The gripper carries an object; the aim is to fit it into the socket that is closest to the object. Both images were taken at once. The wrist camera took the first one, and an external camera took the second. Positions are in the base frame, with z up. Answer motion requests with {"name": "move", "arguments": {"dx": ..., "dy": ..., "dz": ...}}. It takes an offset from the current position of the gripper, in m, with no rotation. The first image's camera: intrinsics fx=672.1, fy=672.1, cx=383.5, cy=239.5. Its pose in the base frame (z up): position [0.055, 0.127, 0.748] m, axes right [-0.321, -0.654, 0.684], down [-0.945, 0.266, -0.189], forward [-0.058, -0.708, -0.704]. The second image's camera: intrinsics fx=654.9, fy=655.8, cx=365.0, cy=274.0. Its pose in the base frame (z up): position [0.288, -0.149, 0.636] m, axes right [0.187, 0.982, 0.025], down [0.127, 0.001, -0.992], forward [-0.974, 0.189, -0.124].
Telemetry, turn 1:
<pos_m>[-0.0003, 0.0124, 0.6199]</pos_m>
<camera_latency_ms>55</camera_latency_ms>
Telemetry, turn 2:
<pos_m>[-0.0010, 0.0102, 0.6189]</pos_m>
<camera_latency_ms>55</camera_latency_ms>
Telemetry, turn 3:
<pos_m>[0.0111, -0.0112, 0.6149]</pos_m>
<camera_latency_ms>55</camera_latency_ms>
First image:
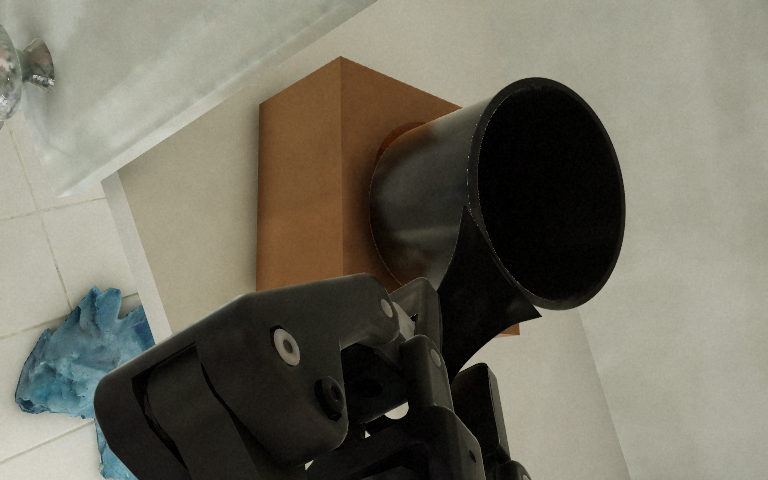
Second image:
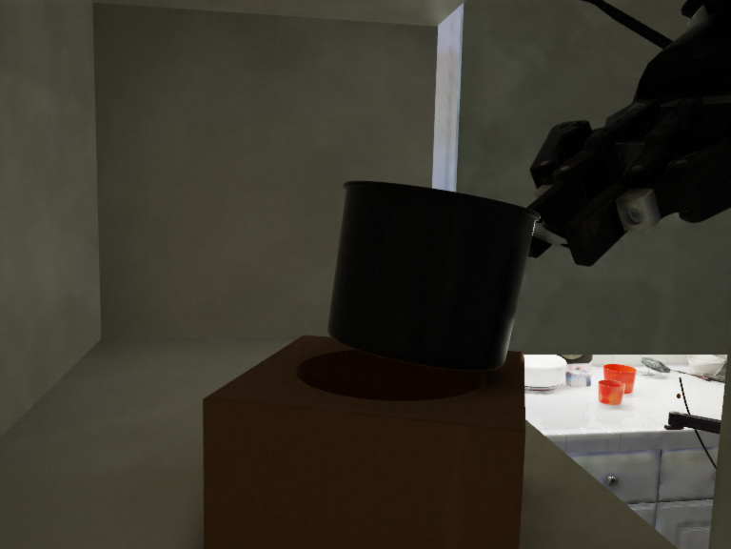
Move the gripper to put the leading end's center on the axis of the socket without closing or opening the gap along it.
{"name": "move", "arguments": {"dx": 0.0028, "dy": -0.0100, "dz": 0.0000}}
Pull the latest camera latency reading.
55 ms
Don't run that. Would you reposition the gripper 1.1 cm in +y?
{"name": "move", "arguments": {"dx": 0.0000, "dy": 0.0110, "dz": 0.0000}}
